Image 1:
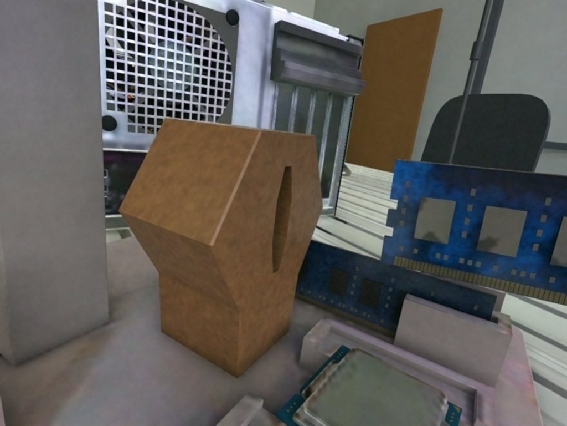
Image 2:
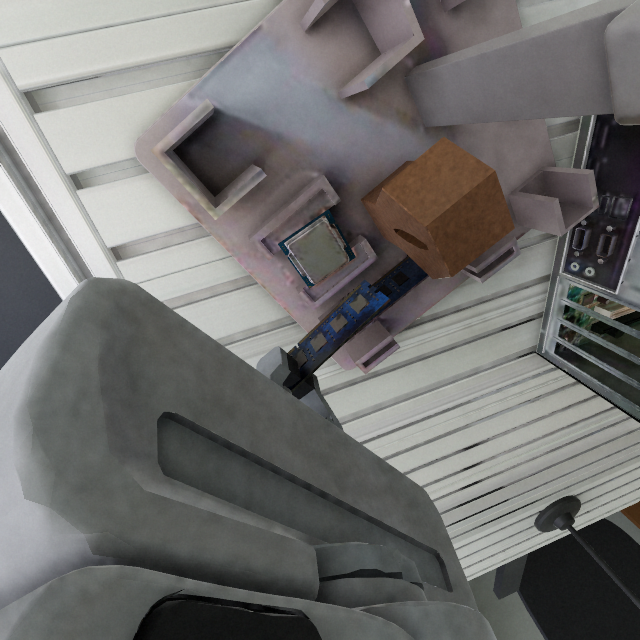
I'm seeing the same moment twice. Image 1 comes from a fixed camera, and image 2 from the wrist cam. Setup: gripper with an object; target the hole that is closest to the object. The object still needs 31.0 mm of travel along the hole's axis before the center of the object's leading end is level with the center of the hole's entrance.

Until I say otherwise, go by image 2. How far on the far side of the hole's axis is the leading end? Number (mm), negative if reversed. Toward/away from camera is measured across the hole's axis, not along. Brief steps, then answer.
Image 2: leading end at [376, 289], hole at [409, 238]
Image 1: leading end at [388, 212], hole at [281, 221]
Let g be the gap along the axis, d the offset away from image 2's camera, and s the offset downward in image 2
s ≈ 10.1 mm
In image 2 it looks 28.7 mm out along the axis: 0.97 g + 0.25 d - 0.01 s = 28.7
In image 1 it looks -10.9 mm across the axis (down is positive): 0.63 d - 0.78 s = -10.9
Solving: g = 30.9 mm, d = -4.8 mm
Answer: -4.8
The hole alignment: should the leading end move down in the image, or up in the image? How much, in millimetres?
up, 10.1 mm
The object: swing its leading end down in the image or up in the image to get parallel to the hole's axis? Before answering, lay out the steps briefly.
Leading end at [376, 289]
50 mm back along its center line: [309, 352]
If it were straight, that would be at [304, 346]
The difference has a component of 7.7 px down in the image
At about 1.83 px/mm, that's 7.7 / 1.83 = 4.2 mm
Its back end leans asin(4.2 / 50) = 5° that way, so its leading end points up in the image
Answer: down
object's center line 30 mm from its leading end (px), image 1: [513, 233]
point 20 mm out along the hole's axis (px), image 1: [339, 237]
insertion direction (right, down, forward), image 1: [-0.84, -0.23, 0.49]
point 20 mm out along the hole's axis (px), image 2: [380, 262]
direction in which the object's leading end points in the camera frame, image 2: [0.72, -0.69, -0.09]
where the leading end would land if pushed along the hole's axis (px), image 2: [423, 251]
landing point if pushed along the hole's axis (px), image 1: [294, 190]
